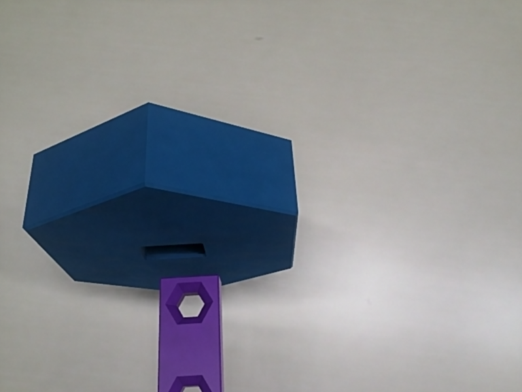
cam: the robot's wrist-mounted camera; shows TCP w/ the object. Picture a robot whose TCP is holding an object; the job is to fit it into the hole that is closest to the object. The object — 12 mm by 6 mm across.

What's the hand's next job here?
Tilt the object's tail end 3° nearer to the camera, pivoting on its leading end. Shift the object 3.9 mm to the left and 6.5 mm further from the camera. Then guide it straight in.
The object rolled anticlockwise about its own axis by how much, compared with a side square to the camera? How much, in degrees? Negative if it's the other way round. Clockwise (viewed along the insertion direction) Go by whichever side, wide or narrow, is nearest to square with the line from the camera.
+8
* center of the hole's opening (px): [173, 251]
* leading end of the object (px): [191, 279]
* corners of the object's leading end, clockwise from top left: [159, 277], [218, 274], [221, 281], [164, 285]
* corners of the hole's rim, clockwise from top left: [137, 246], [202, 243], [206, 256], [145, 260]
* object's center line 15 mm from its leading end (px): [191, 354]
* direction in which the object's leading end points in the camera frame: [-0.05, -0.91, 0.40]
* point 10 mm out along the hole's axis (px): [172, 295]
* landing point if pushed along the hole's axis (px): [191, 240]
